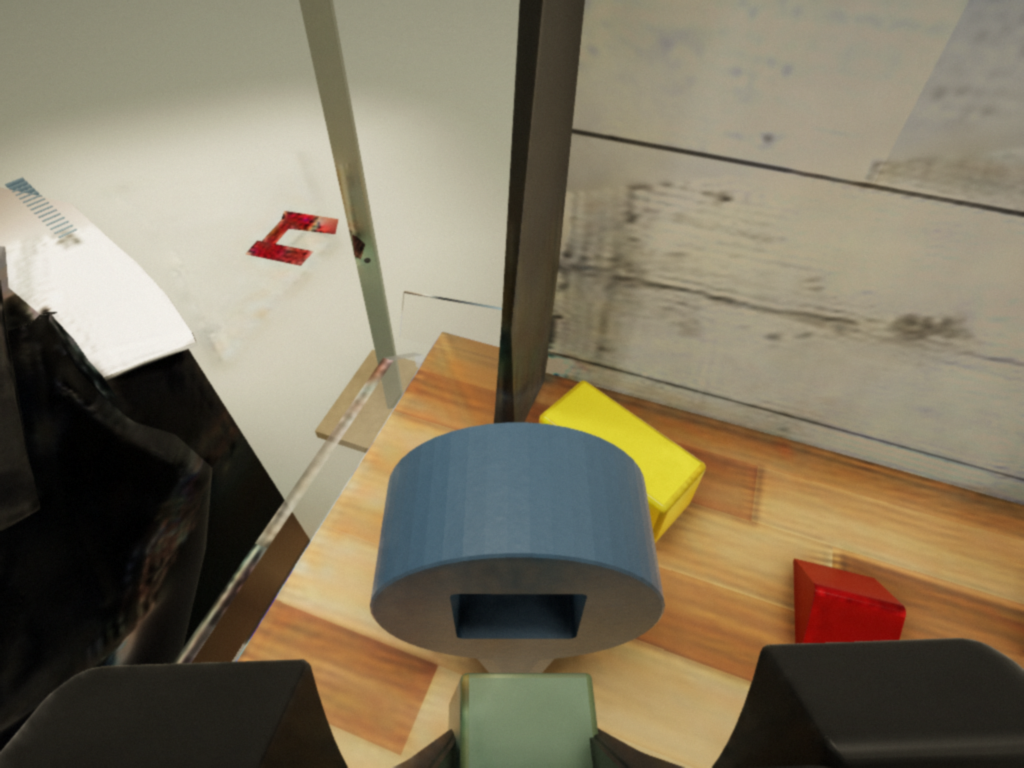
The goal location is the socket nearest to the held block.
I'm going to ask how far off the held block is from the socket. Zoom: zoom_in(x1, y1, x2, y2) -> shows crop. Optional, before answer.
zoom_in(380, 498, 650, 768)
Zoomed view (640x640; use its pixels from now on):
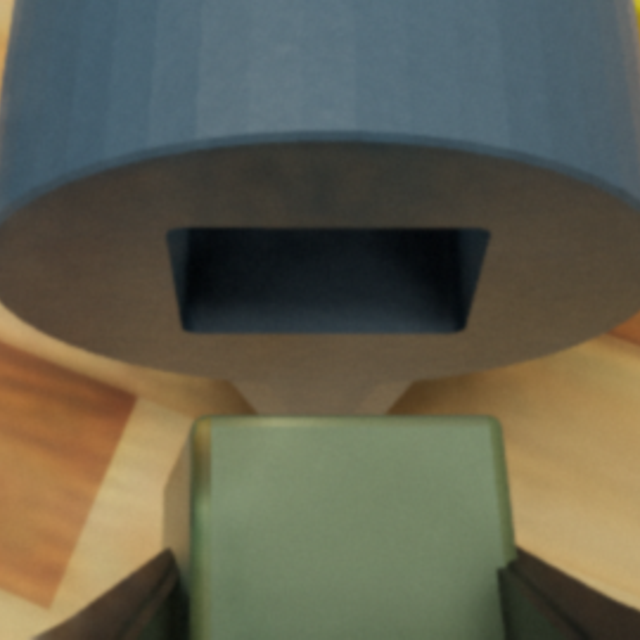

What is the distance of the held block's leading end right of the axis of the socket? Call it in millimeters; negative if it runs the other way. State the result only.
-0.3

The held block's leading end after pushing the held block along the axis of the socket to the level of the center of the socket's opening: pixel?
(322,279)

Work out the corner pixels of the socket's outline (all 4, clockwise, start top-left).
(161,227), (492,227), (465,333), (183,333)

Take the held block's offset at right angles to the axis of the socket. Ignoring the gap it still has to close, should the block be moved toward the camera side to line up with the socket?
No

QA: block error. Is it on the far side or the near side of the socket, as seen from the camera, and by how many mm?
Near side, 1.8 mm

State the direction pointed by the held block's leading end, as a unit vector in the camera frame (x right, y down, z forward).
[-0.04, -0.78, 0.62]

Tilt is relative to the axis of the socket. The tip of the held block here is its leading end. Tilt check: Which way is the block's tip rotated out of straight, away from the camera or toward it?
The tip is rotated 2° toward the camera.

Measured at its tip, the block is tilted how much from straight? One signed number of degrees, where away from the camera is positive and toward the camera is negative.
-2°

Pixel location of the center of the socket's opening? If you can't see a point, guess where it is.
(325,284)

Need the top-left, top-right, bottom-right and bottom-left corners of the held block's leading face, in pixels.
(190,410), (505,412), (433,479), (162,480)

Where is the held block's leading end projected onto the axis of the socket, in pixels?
(326,452)

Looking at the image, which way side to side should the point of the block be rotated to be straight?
Right

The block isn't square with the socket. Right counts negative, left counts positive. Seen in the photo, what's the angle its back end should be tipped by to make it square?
2°

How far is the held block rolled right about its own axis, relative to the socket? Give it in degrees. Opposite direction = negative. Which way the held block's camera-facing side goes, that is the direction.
9

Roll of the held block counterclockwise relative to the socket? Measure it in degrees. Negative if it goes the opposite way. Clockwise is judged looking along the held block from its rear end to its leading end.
-9

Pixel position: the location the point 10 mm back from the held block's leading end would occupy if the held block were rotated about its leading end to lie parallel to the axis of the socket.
(323,560)

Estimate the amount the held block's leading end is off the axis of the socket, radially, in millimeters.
1.8
